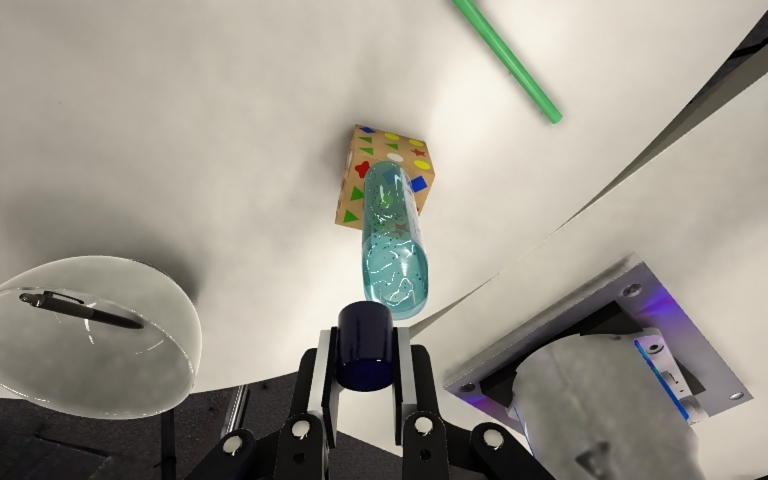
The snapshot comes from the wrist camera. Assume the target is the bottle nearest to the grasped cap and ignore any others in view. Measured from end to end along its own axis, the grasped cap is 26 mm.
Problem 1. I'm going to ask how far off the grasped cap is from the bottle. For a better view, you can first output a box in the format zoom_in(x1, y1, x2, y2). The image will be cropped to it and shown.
zoom_in(260, 250, 450, 440)
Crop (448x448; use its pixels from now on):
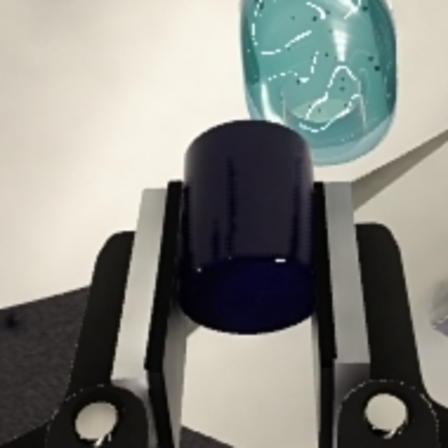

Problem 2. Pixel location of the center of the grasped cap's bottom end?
[248, 160]

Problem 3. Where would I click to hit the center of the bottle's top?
[319, 91]

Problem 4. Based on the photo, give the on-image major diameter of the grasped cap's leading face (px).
129 px

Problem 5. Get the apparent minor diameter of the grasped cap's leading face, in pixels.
80 px

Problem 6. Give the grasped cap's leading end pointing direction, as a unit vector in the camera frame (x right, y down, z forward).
[-0.06, -0.65, 0.76]

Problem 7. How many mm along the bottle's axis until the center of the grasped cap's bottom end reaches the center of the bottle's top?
17.3 mm

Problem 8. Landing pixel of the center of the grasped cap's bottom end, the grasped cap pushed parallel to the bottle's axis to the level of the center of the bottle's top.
[248, 92]

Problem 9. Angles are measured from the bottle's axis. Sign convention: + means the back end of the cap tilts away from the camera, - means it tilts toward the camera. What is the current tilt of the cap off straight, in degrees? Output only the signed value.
+5

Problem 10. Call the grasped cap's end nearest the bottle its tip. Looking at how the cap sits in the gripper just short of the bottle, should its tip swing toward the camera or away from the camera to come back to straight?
Its tip should swing 5° away from the camera.

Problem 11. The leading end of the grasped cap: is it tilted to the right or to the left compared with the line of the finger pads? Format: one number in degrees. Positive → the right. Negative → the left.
-2

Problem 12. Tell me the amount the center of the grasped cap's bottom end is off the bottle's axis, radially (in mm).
13.6 mm
